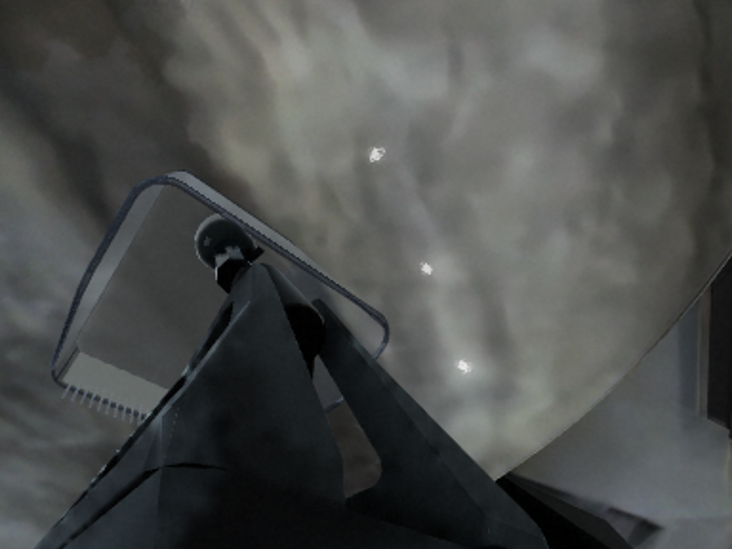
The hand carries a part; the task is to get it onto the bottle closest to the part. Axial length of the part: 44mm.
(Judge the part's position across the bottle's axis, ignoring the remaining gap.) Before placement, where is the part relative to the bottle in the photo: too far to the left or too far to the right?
It's too far to the right.
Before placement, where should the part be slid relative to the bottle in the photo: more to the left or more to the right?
It should be slid more to the left.
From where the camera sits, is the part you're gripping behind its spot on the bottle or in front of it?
Behind
